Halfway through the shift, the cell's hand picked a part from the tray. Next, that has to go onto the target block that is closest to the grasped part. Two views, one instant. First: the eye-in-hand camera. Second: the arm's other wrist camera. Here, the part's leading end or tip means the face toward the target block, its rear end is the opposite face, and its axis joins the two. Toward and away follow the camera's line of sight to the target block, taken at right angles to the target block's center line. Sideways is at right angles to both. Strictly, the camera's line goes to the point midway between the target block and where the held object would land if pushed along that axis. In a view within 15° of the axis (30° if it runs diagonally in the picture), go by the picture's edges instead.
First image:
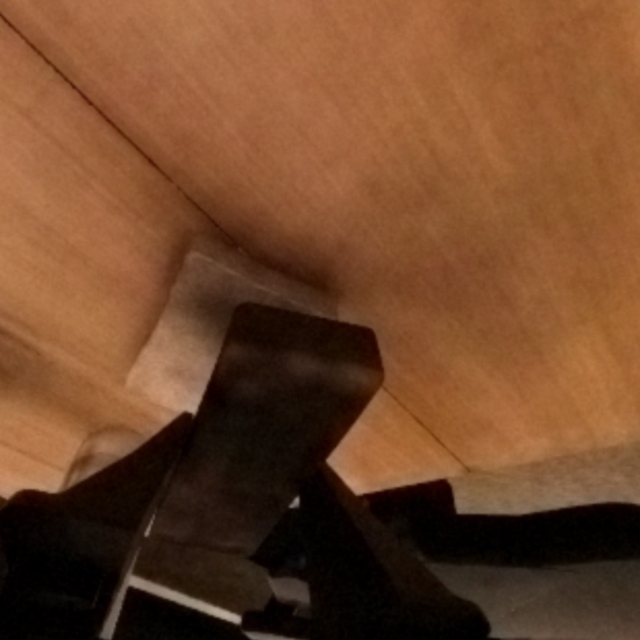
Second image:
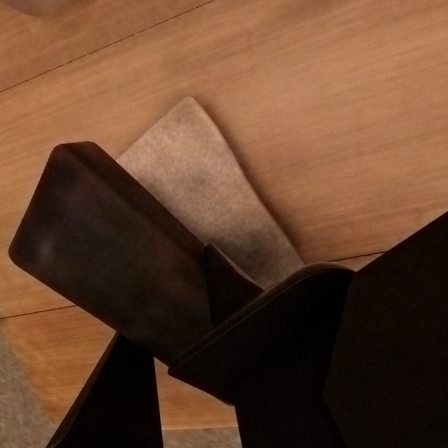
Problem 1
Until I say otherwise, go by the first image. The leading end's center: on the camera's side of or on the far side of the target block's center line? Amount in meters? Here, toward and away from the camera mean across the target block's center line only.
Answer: 0.0060 m to the camera's side
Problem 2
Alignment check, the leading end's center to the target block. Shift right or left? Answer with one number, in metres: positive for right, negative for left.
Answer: -0.0225
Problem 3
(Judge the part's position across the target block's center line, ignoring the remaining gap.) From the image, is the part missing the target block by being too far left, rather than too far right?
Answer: No
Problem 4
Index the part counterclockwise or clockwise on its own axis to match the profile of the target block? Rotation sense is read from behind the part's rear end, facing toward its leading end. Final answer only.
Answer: Clockwise
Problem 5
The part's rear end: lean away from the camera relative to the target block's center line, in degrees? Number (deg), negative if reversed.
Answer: -11
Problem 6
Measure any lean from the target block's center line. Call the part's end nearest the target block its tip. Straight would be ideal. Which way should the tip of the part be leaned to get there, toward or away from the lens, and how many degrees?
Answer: Toward the lens, 11°
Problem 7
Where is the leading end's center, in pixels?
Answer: (251,423)
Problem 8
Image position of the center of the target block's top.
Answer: (214,364)
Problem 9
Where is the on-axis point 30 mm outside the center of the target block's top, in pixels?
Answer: (200,417)
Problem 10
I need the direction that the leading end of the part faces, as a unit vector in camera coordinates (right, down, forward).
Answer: [0.06, -0.54, 0.84]
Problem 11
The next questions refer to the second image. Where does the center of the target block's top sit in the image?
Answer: (201,221)
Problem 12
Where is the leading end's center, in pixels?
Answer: (174,278)
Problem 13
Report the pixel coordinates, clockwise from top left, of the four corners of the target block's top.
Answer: (96,174), (192,90), (307,268), (209,320)
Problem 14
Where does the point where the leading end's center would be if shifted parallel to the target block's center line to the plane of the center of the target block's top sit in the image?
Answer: (187,255)
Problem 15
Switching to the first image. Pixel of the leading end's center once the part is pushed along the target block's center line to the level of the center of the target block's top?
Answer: (260,366)
